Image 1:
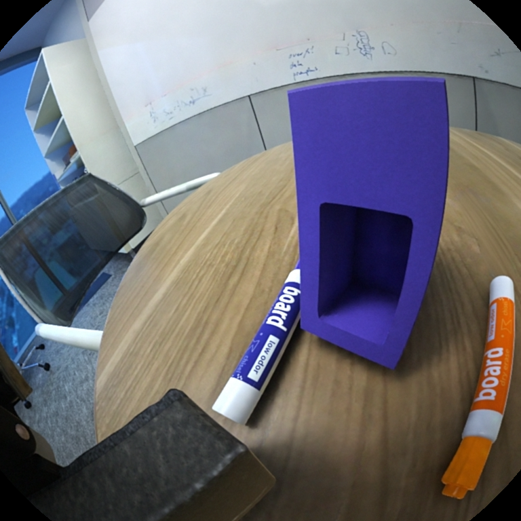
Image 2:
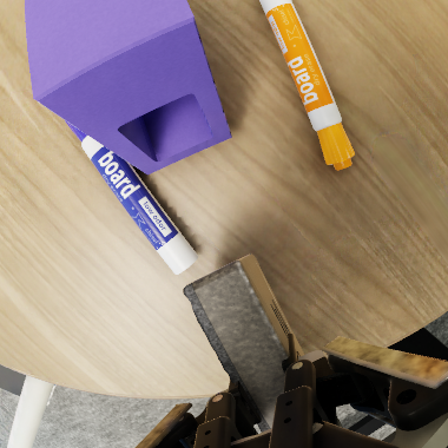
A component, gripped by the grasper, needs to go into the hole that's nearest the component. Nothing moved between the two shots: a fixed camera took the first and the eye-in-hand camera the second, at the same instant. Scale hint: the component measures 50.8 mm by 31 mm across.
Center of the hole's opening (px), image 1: (357, 280)
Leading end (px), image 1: (233, 443)
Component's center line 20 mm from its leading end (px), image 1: (191, 481)
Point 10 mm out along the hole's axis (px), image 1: (346, 294)
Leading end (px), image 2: (220, 268)
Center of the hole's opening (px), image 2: (171, 132)
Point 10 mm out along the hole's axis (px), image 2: (179, 152)
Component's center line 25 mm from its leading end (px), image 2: (243, 312)
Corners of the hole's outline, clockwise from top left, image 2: (114, 128), (194, 91), (215, 136), (156, 163)
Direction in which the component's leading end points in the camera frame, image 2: [-0.44, -0.90, 0.03]
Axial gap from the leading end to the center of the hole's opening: 61.4 mm
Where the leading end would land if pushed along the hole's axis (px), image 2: (177, 159)
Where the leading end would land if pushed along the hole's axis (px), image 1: (333, 338)

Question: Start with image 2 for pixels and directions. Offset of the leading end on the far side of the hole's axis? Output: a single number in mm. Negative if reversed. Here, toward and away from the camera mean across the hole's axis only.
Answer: 34.6

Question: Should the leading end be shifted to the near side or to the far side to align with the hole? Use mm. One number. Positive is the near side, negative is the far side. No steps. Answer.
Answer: 34.6

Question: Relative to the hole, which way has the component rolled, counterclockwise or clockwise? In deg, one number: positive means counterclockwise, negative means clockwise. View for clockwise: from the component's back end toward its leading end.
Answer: 5

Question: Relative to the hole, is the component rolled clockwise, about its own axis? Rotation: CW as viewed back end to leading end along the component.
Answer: No

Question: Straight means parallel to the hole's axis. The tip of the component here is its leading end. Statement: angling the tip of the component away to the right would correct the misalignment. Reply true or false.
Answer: true

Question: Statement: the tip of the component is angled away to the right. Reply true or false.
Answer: false

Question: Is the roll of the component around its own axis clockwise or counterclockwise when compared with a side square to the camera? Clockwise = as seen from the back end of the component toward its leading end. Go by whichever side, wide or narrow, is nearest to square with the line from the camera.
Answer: Counterclockwise

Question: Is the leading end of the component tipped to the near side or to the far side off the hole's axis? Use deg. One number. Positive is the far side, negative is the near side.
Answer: -1

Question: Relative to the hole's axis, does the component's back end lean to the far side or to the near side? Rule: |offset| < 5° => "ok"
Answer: ok

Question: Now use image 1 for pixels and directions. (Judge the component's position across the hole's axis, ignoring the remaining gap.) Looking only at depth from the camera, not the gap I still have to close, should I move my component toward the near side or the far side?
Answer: Toward the near side.

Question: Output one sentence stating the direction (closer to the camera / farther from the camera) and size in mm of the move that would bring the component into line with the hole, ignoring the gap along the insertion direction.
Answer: Move it 34.0 mm closer to the camera.

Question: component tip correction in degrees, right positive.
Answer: 4

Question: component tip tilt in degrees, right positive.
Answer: -4
